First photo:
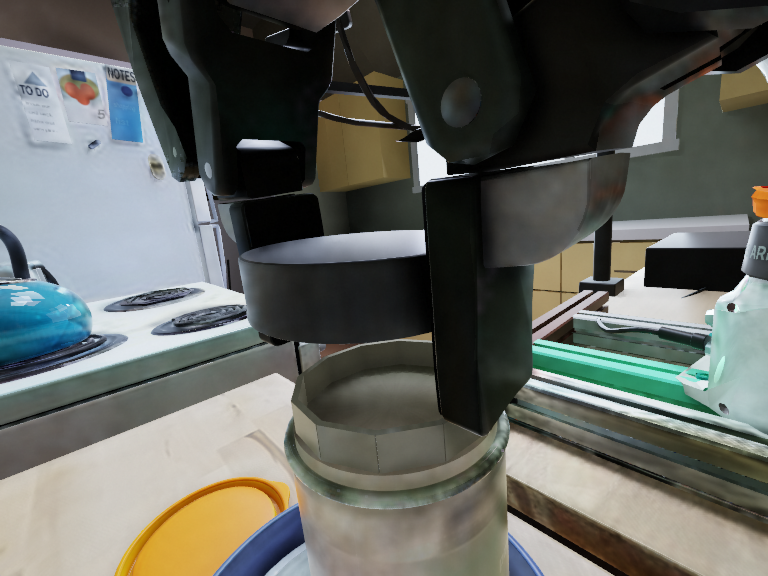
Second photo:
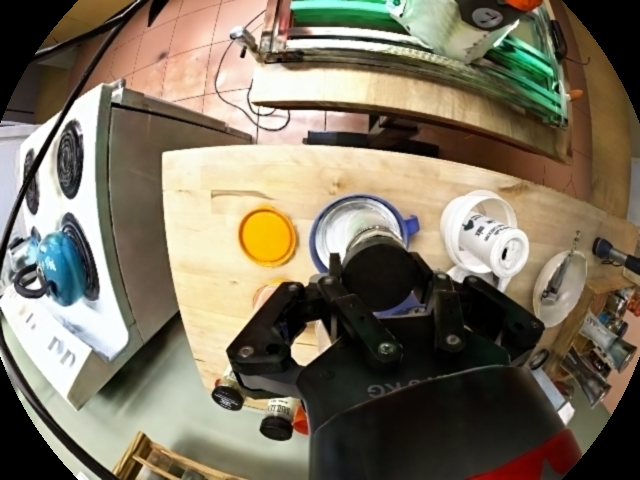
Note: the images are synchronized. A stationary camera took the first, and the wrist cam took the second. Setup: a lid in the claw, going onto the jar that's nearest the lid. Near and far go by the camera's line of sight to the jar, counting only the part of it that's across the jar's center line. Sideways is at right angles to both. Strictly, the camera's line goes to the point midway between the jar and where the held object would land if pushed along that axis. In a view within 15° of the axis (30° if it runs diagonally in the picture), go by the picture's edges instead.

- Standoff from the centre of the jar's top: 17 mm
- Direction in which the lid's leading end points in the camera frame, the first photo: [0.07, 0.97, 0.24]
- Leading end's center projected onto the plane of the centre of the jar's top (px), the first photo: [376, 371]
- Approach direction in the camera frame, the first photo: [0.10, 0.98, 0.20]
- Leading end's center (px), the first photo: [368, 298]
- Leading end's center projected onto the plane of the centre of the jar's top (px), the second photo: [373, 262]
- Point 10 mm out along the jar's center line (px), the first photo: [386, 331]
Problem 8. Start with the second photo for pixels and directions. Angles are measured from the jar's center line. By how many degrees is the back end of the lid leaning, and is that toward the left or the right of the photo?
2°, toward the right.
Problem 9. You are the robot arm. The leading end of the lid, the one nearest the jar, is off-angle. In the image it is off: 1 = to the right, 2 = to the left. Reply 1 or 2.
2
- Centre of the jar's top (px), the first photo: [390, 373]
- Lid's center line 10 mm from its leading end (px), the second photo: [379, 278]
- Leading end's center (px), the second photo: [376, 271]
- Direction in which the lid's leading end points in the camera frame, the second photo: [0.04, -0.30, 0.95]
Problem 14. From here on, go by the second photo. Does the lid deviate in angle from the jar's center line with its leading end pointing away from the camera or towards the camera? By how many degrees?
Towards, 2°
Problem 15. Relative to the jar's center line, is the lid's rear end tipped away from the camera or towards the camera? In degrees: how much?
Away, 2°
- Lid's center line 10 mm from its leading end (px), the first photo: [364, 253]
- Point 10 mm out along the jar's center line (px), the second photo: [380, 266]
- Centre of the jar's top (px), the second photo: [378, 261]
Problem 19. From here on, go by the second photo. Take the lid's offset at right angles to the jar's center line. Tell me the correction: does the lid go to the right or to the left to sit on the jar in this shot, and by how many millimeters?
To the right, 4 millimeters
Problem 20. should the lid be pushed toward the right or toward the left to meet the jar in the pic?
toward the right
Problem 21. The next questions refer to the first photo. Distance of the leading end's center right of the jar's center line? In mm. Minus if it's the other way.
-3
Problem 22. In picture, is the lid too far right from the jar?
No
